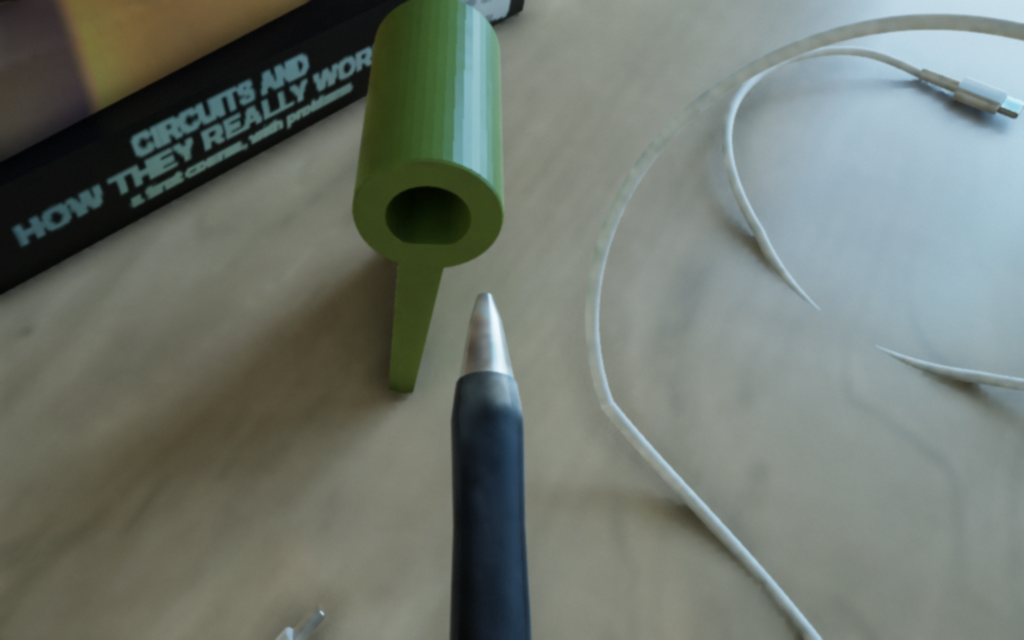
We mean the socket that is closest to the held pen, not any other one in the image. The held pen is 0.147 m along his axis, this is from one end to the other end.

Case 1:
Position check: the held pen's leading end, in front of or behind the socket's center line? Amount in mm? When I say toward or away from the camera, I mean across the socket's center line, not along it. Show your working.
Leading end at (485, 297), socket at (428, 218)
Gap along the axis ≈ 23.7 mm
Pushed straight in, it lands at (484, 195)
Its miss has a component of 24.8 px toward the viewer
Scale that way ≈ 4.04 px/mm
Offset = 24.8 / 4.04 = 6.1 mm
So: in front, 6.1 mm

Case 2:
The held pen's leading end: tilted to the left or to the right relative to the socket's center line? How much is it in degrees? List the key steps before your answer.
Leading end at (485, 297)
30 mm back along its center line: (484, 472)
If it were straight, that would be at (485, 461)
The difference has a component of 0.1 px to the left
At about 7.11 px/mm, that's 0.1 / 7.11 = 0.0 mm
Its back end leans asin(0.0 / 30) = 0° that way
So: 0°

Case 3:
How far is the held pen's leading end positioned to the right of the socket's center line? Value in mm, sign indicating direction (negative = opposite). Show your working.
Leading end at (485, 297), socket at (428, 218)
Gap along the axis ≈ 23.7 mm
Pushed straight in, it lands at (484, 195)
Its miss has a component of 55.8 px to the right
Scale that way ≈ 5.55 px/mm
Offset = 55.8 / 5.55 = 10.1 mm
So: +10.1

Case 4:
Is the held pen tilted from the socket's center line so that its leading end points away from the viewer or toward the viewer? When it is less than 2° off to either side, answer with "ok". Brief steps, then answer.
Leading end at (485, 297)
30 mm back along its center line: (484, 472)
If it were straight, that would be at (485, 461)
The difference has a component of 12.4 px away from the viewer
At about 3.53 px/mm, that's 12.4 / 3.53 = 3.5 mm
Its back end leans asin(3.5 / 30) = 7° that way, so its leading end points toward the viewer
So: toward

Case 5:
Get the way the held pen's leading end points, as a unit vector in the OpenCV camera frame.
[-0.01, -0.85, 0.53]

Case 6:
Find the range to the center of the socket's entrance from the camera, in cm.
15.9 cm

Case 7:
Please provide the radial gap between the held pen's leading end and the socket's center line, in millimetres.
11.8 mm
